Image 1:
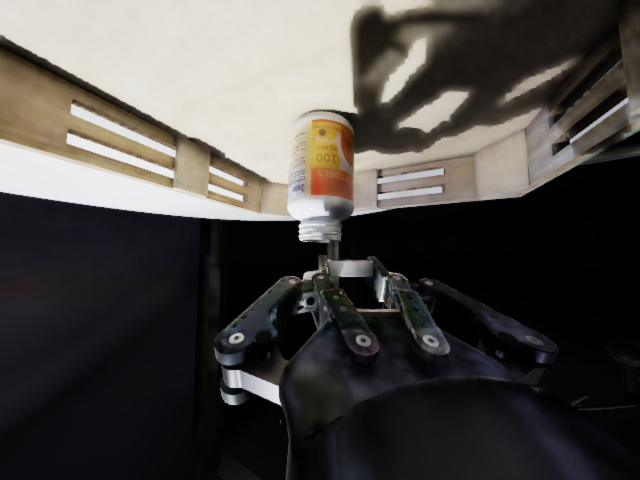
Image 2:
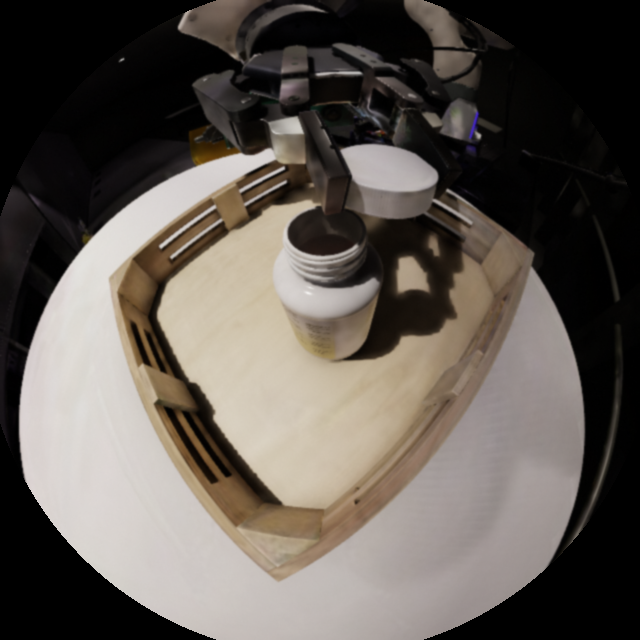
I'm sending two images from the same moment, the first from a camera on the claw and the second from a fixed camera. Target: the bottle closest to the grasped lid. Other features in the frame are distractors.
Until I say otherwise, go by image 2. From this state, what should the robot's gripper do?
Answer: Shift the grasped lid 22.5 mm left and 8.6 mm closer to the camera. Then guide it straight on.
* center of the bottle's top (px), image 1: x=320, y=240
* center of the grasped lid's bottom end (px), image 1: x=348, y=260
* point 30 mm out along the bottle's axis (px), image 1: x=319, y=276
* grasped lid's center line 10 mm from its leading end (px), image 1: x=348, y=272
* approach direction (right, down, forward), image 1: [0.01, -1.00, 0.08]
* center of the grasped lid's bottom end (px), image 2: x=382, y=188
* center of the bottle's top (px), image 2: x=324, y=228
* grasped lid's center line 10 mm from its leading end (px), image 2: x=384, y=166
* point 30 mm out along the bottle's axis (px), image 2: x=319, y=163
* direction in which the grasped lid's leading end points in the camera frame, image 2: [0.08, 0.43, 0.90]
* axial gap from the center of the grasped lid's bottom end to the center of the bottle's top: 16.1 mm
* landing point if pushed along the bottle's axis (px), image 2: x=378, y=218
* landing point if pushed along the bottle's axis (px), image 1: x=348, y=241

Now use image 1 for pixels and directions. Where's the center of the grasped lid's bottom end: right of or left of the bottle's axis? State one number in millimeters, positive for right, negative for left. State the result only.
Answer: 23.8
